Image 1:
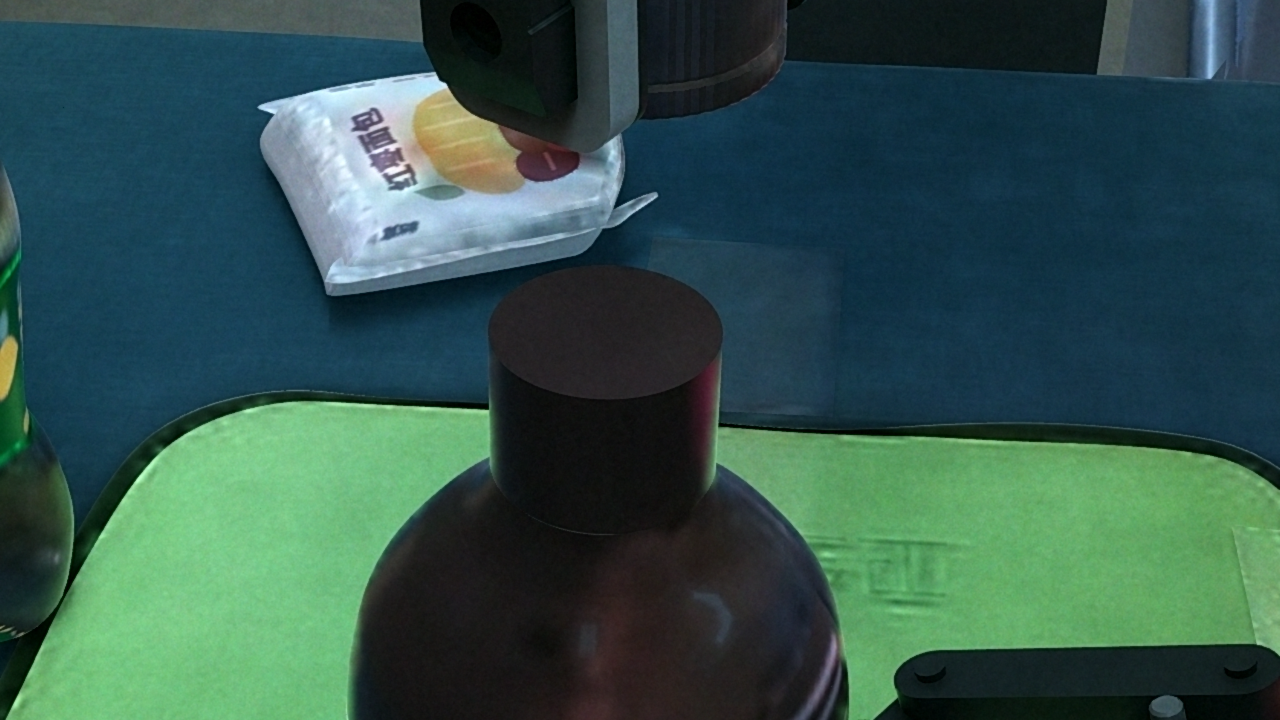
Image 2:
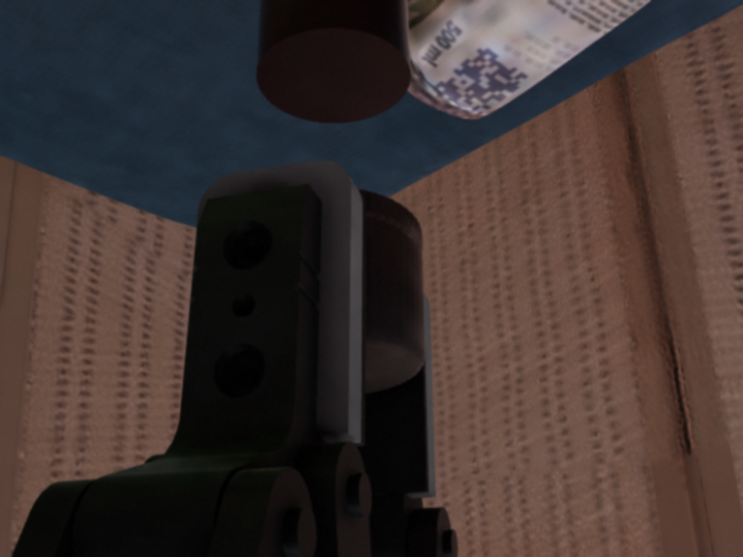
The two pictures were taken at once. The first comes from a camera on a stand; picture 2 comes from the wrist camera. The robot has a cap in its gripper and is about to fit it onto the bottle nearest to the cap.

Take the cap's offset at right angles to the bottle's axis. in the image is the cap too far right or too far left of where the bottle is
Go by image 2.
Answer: too far left

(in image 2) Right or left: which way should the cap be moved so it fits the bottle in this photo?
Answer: right

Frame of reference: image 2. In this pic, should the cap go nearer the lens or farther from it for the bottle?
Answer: Farther

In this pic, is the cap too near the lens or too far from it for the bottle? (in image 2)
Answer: Too near
